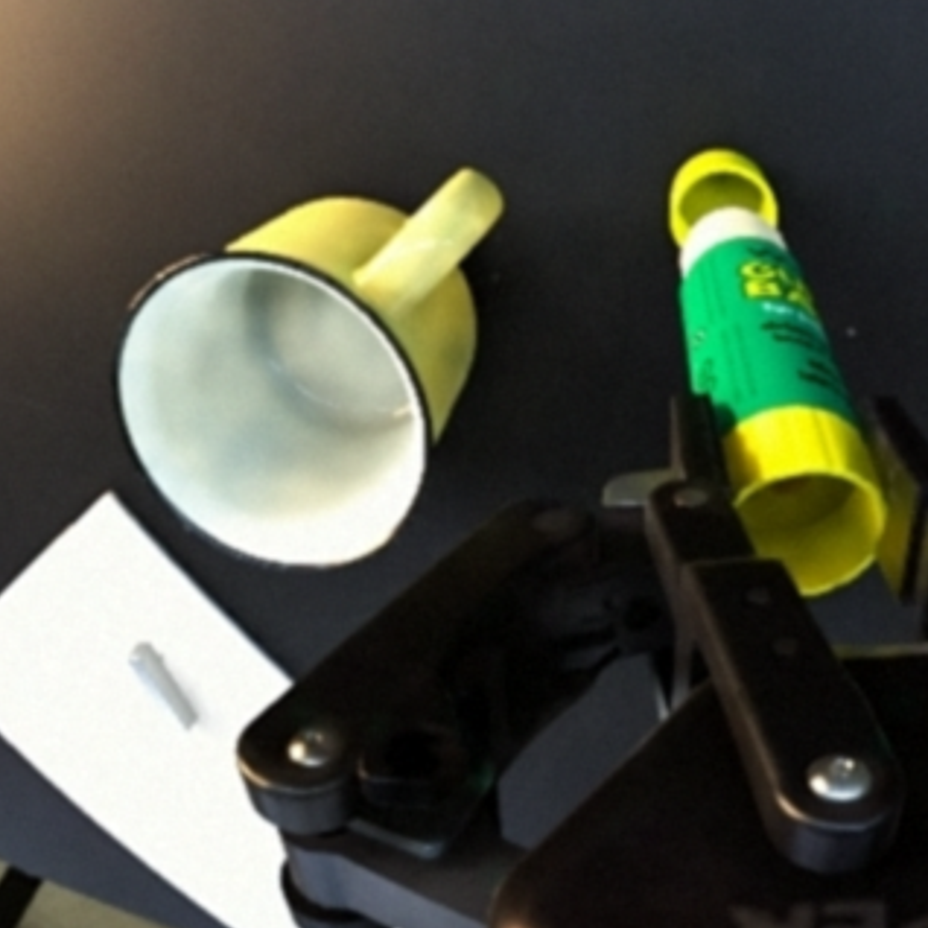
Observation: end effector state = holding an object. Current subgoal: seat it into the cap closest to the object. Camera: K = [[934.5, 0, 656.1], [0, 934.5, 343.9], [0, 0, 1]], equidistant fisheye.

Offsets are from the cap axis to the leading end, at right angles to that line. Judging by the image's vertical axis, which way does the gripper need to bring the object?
Up
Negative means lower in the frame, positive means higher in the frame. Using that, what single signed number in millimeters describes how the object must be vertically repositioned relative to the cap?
+3 mm
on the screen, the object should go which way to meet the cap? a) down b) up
b
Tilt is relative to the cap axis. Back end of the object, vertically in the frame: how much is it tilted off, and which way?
9.6°, down
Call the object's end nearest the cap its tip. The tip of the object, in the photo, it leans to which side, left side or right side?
left
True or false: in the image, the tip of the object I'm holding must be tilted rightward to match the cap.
True
